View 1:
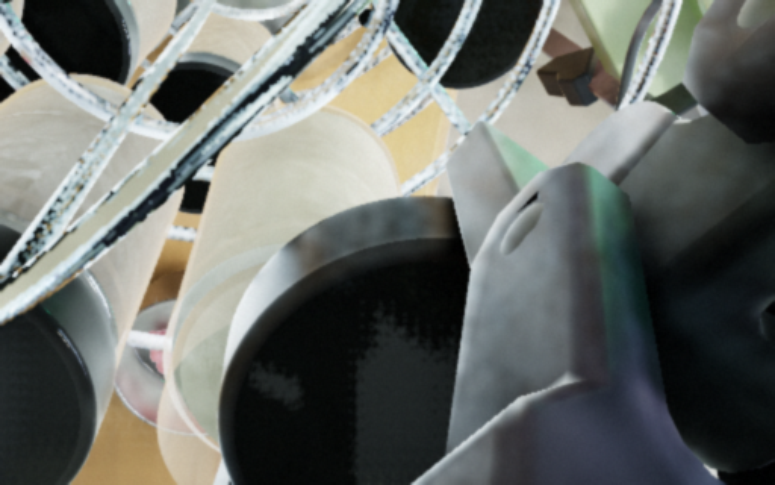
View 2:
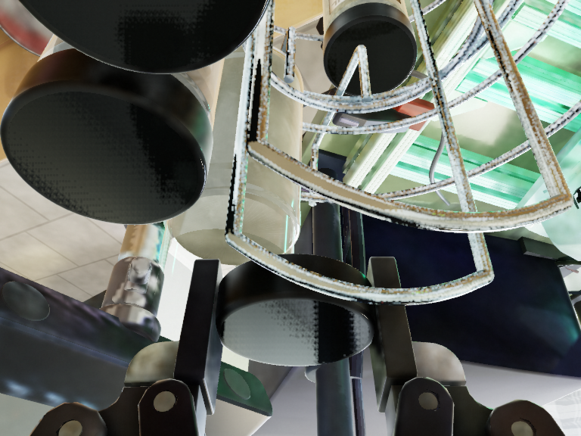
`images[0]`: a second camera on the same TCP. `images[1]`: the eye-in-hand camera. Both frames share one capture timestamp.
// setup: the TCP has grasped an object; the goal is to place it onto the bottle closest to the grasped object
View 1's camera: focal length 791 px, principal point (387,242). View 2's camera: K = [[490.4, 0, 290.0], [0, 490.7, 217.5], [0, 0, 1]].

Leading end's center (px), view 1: (412,365)
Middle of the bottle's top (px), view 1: (305,376)
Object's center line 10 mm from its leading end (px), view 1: (423,416)
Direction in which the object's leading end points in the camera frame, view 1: [-0.09, -0.42, 0.90]
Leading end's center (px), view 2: (295,296)
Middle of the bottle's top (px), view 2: (231,234)
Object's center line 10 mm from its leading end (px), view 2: (295,328)
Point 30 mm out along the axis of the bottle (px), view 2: (220,321)
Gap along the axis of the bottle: 20.7 mm
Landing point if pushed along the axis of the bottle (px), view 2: (296,238)
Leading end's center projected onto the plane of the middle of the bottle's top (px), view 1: (395,284)

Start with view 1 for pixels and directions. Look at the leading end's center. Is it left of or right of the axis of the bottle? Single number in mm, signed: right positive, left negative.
14.6

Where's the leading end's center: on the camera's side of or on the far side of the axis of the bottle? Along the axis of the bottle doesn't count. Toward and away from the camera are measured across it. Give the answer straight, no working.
Camera's side

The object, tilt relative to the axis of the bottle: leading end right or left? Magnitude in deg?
0°

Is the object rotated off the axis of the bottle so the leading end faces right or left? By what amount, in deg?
0°
